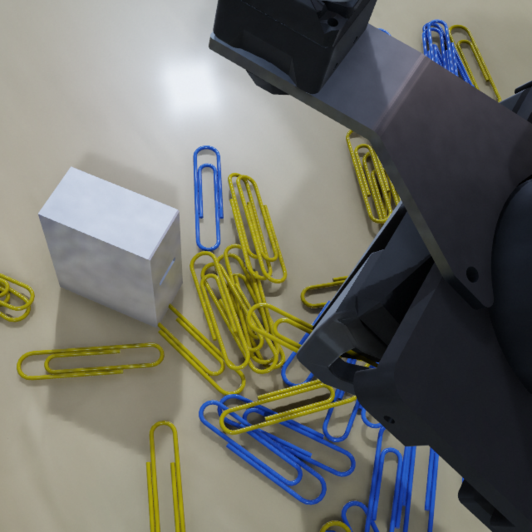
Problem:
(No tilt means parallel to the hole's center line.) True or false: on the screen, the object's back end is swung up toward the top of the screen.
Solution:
False
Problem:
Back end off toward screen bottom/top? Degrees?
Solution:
Toward screen bottom, 4°
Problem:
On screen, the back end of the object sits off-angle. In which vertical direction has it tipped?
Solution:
Down
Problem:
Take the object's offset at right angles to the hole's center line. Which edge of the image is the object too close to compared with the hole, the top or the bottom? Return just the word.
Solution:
bottom
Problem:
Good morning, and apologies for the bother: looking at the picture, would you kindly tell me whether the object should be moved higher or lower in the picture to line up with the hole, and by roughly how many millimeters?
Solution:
Higher, by 2 mm
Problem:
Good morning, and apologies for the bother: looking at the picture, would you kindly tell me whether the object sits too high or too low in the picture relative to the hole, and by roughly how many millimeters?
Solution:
Too low, by 2 mm
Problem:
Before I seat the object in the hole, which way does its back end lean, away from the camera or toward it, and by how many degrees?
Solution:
Toward the camera, by 3 degrees.
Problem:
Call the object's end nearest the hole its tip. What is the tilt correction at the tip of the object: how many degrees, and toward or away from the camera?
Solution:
3° toward the camera
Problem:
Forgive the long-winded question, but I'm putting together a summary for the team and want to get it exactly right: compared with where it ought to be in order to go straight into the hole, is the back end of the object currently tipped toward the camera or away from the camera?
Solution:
Toward
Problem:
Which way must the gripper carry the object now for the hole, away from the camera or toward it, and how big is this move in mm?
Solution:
Away from the camera, 5 mm.
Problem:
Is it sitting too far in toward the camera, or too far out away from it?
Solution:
Too far in toward the camera
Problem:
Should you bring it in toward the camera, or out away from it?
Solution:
Out away from it
